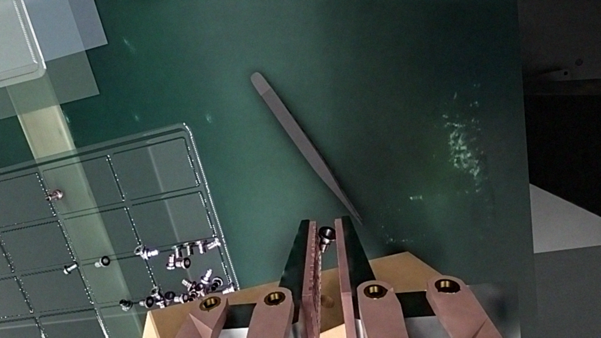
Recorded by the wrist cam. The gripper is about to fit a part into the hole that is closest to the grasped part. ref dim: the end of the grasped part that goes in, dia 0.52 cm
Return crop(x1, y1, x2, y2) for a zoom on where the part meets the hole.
crop(250, 210, 370, 330)
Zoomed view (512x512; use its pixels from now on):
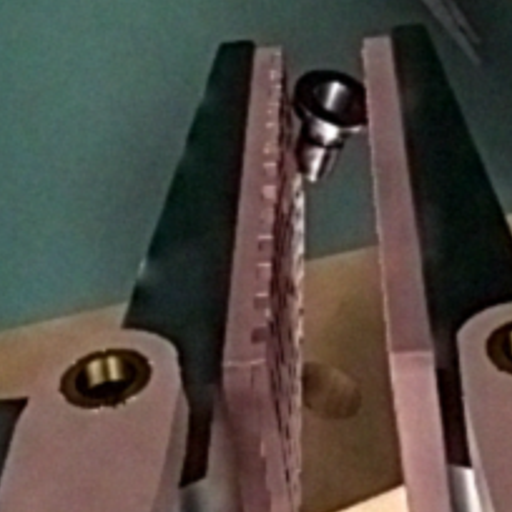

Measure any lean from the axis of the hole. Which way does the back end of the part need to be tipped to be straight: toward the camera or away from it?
The back end needs to be tipped away from the camera.

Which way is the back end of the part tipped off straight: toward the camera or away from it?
The back end is tipped toward the camera.

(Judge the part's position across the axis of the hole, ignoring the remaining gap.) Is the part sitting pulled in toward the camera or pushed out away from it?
Pulled in toward the camera, 4.0 mm.

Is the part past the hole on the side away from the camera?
No
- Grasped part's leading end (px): (311, 164)
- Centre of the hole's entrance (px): (325, 389)
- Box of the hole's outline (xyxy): [288, 362, 362, 418]
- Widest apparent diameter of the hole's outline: 80 px
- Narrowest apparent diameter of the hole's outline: 47 px
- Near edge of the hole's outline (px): (317, 413)
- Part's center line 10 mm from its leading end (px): (335, 99)
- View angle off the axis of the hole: 55°
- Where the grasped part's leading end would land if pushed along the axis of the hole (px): (236, 372)
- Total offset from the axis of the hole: 11.2 mm
